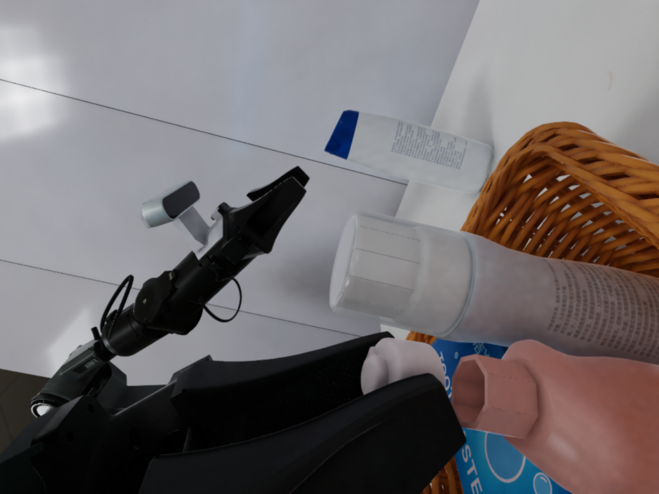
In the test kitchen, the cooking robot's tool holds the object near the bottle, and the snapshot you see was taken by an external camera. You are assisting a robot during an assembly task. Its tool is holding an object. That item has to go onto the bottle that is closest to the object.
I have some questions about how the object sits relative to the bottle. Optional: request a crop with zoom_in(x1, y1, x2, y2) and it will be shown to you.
zoom_in(350, 260, 570, 480)
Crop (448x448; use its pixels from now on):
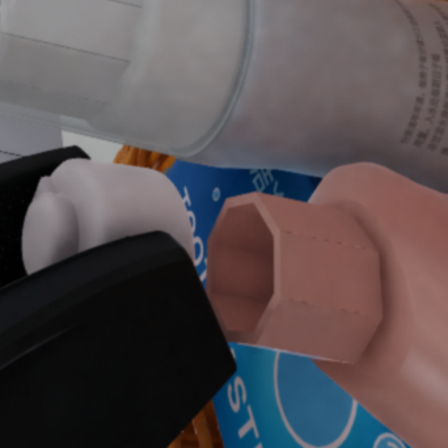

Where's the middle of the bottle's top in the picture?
(240, 267)

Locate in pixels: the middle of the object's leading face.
(150, 255)

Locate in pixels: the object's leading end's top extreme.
(153, 169)

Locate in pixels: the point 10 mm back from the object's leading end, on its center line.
(90, 248)

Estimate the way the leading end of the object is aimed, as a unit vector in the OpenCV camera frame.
[0.95, 0.19, 0.24]

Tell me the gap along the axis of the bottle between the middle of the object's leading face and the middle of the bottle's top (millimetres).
6.6

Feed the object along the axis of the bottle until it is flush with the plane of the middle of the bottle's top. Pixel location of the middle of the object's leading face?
(190, 263)

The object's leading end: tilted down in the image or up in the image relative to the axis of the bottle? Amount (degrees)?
4 degrees up

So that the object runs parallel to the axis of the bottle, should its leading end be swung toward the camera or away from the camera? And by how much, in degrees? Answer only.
7 degrees toward

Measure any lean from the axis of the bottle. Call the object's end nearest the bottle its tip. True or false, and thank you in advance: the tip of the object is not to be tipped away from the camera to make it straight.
True

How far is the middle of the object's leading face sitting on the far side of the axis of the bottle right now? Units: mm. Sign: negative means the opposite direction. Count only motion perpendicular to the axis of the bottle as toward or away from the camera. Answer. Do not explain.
+14.3

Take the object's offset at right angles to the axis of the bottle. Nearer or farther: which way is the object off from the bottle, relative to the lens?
Farther
